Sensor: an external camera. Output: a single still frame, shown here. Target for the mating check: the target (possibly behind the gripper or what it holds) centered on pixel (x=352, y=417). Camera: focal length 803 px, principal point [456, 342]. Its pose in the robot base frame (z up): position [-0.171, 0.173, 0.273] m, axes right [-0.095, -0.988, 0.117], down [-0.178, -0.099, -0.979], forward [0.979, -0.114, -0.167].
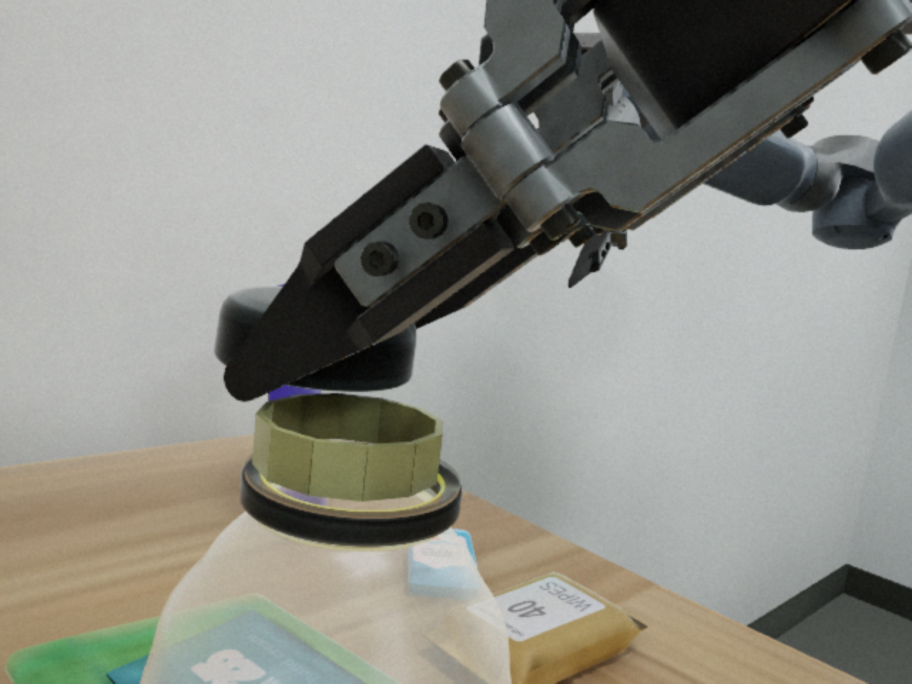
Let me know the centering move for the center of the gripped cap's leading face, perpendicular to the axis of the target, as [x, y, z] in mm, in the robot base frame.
[-19.2, -9.0, 0.0]

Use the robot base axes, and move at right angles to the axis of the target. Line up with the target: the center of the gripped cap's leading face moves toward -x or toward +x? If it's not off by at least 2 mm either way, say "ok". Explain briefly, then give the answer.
Move to the right ≈ 8.4 mm, along [0.03, -1.00, 0.00]
Move further from the camera ≈ -19.5 mm, along [1.00, 0.03, 0.00]
x: 8.4 × 0.03 + -19.5 × 1.0 = -19.2 mm
So: -x

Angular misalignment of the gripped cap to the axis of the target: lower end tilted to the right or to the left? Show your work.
Lower end at [314, 363]
10 mm back along its center line: [321, 317]
If it were straight, that would be at [319, 317]
The difference has a component of 2.1 px to the right
At about 4.89 px/mm, that's 2.1 / 4.89 = 0.4 mm
Its back end leans asin(0.4 / 10) = 2° that way, so its lower end points to the left
So: left

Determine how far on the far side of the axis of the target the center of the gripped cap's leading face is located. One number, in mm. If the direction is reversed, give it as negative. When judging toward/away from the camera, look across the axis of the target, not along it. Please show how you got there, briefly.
Lower end at [314, 363], target at [352, 417]
Gap along the axis ≈ 5.3 mm
Pushed straight on, it lands at [312, 388]
Its miss has a component of 24.9 px further from the camera
Scale that way ≈ 1.28 px/mm
Offset = 24.9 / 1.28 = 19.5 mm
So: 19.5

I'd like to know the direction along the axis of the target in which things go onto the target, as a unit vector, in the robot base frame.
[0.00, 0.00, -1.00]

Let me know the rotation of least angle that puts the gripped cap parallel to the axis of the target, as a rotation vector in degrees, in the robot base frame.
[-3, 1, 0]

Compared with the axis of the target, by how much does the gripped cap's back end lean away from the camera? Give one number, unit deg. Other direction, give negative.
-1

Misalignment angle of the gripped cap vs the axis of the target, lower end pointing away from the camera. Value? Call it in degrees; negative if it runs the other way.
1

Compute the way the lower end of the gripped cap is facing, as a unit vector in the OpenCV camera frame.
[-0.16, 0.97, 0.18]

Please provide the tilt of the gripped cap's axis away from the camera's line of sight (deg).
76

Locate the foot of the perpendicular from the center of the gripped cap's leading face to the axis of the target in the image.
[355, 389]

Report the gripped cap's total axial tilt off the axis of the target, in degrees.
3

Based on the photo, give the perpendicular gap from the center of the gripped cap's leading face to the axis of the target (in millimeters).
21.2
